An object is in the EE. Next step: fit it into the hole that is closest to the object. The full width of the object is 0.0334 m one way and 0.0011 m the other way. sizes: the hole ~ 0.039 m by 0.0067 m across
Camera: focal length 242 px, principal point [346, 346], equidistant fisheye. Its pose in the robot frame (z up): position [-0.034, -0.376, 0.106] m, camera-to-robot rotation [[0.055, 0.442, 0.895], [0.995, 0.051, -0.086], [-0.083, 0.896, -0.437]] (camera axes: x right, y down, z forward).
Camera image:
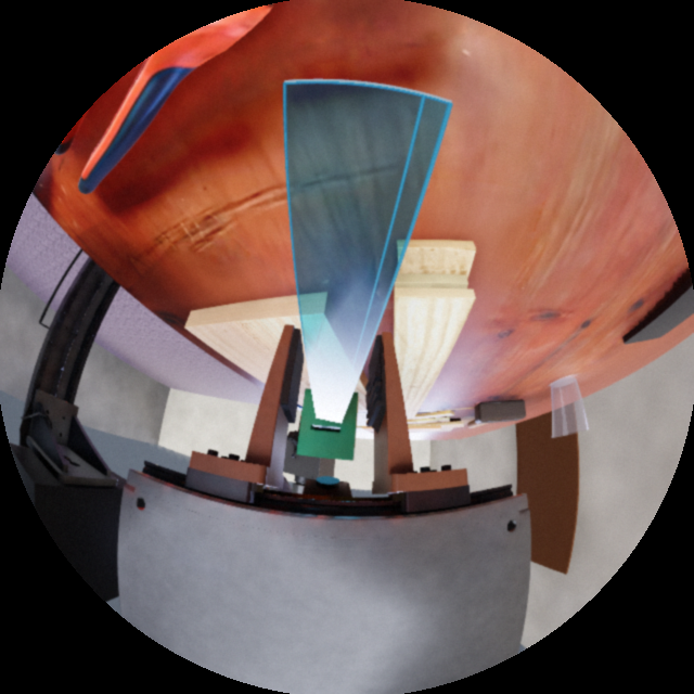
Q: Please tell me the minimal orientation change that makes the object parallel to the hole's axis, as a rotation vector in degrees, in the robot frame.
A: [0, 2, 8]

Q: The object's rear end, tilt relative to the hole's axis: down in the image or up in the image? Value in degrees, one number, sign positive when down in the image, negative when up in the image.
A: -1

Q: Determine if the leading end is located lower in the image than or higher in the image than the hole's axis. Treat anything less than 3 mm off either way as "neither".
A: Higher

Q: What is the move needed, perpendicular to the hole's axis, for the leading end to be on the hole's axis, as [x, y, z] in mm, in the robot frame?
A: [0.0, -3.9, 11.0]

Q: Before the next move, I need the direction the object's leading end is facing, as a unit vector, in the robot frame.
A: [0.99, -0.14, 0.03]

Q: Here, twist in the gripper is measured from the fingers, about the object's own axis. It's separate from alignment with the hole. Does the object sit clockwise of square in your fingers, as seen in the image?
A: Yes

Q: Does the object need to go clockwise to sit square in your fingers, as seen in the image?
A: No

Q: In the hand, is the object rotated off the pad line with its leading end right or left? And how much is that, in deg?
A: 0°

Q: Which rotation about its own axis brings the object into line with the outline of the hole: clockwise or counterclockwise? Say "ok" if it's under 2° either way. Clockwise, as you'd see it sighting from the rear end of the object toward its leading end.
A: Counterclockwise

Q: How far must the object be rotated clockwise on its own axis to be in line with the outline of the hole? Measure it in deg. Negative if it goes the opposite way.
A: -6

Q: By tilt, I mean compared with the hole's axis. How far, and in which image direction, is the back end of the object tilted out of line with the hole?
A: 8° to the right

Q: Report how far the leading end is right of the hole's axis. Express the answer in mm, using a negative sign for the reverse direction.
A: 4.8

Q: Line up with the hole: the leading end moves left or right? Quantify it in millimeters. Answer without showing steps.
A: Left, 4.8 mm
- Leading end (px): [328, 420]
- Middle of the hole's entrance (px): [325, 428]
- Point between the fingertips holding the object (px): [336, 347]
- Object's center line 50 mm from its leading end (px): [329, 412]
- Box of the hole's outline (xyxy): [310, 424, 340, 432]
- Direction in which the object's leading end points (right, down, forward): [-0.09, 0.46, 0.88]
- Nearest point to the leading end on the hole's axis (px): [325, 428]
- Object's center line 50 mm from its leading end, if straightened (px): [323, 413]
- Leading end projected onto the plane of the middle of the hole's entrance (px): [329, 420]
